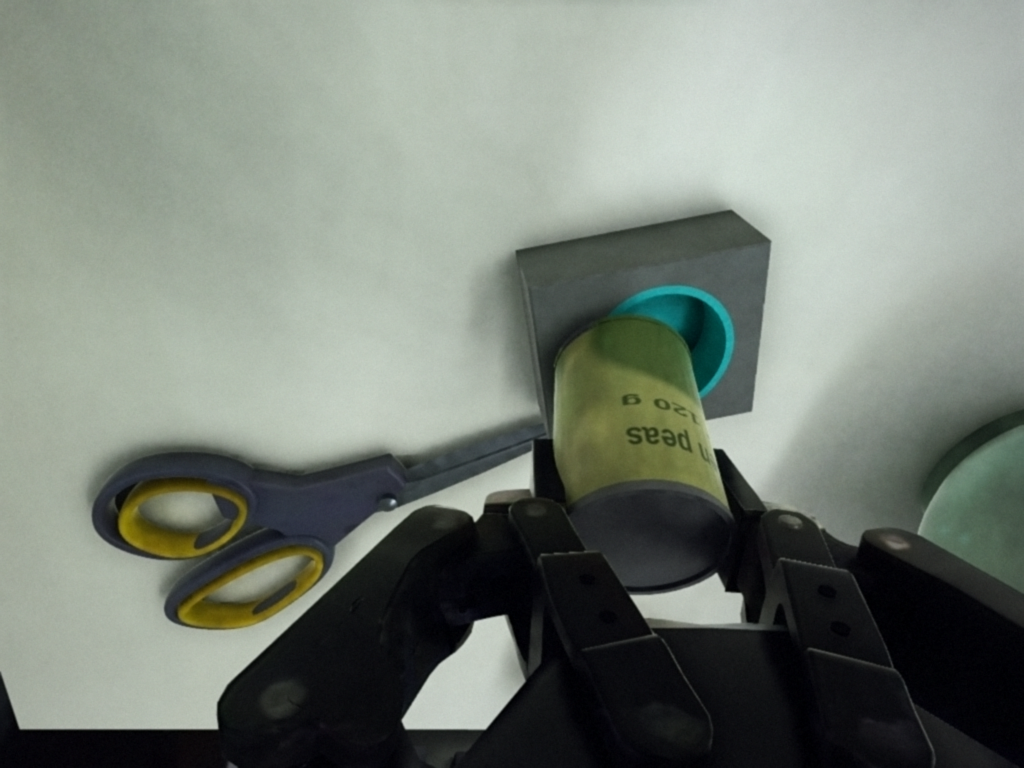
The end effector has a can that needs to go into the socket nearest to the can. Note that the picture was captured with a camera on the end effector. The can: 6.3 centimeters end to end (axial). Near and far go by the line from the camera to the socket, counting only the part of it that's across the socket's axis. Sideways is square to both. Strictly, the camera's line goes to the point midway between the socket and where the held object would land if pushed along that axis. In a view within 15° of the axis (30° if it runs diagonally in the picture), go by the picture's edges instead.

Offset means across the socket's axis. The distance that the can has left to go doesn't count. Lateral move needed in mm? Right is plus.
12.5 mm

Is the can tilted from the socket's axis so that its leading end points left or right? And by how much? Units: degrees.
right, 12°

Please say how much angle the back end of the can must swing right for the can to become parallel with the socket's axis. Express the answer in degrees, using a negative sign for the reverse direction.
12

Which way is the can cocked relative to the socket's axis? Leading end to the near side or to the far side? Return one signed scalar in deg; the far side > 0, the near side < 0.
-1

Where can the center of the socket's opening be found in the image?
(660, 356)

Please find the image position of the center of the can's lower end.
(621, 372)

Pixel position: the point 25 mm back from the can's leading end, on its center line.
(630, 430)

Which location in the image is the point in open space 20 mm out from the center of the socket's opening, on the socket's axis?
(682, 393)

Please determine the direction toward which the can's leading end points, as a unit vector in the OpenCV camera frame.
[0.04, -0.67, 0.74]

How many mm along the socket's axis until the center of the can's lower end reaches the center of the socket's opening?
5.4 mm

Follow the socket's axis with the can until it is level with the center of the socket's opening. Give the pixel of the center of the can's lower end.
(617, 362)
